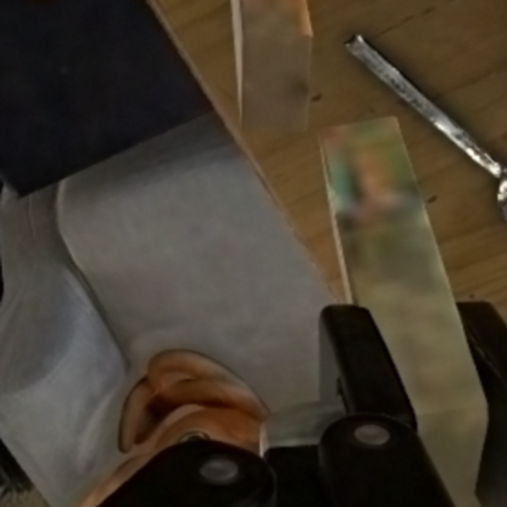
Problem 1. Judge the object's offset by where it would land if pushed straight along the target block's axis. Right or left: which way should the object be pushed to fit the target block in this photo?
It should be pushed to the left.

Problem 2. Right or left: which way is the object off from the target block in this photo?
It's off to the right.

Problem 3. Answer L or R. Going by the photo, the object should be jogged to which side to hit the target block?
L

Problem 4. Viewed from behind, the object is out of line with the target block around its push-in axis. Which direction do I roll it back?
Clockwise

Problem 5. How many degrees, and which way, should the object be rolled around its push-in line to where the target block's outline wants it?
10° clockwise.

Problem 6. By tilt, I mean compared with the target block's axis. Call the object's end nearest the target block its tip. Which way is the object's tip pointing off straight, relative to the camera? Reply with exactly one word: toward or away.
away

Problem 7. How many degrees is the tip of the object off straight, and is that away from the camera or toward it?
3°, away from the camera

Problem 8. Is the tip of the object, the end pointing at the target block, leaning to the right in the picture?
No

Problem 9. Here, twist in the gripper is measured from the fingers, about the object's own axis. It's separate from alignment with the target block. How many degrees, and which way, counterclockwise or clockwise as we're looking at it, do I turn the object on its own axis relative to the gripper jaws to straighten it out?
11 degrees clockwise

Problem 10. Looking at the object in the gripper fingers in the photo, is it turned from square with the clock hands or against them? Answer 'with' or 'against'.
against
